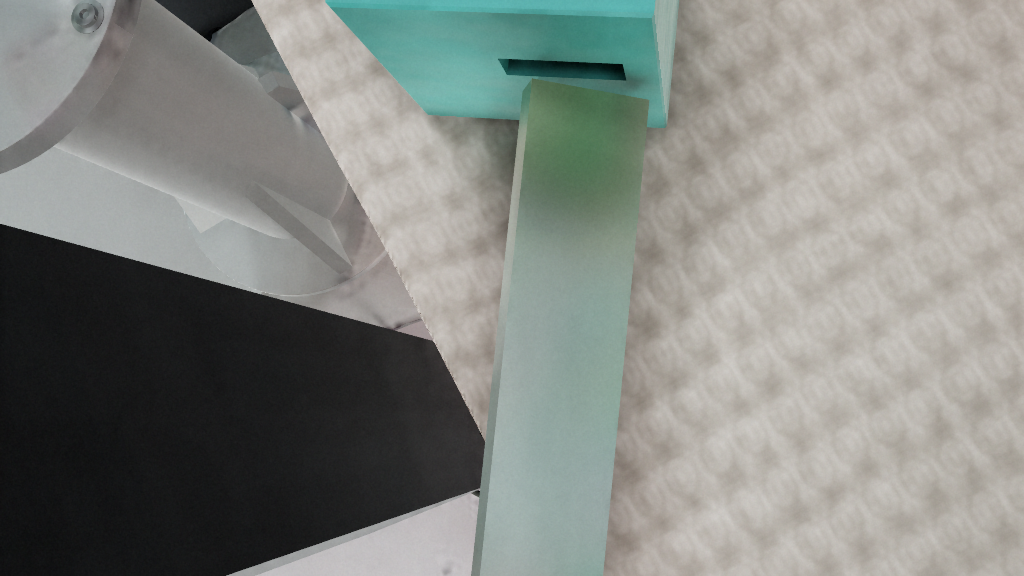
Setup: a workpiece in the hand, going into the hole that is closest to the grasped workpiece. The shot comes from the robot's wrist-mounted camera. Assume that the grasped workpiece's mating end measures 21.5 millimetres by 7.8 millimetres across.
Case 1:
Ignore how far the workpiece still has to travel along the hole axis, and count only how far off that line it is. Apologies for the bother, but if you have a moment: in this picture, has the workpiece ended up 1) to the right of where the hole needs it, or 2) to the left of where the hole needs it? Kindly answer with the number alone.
1
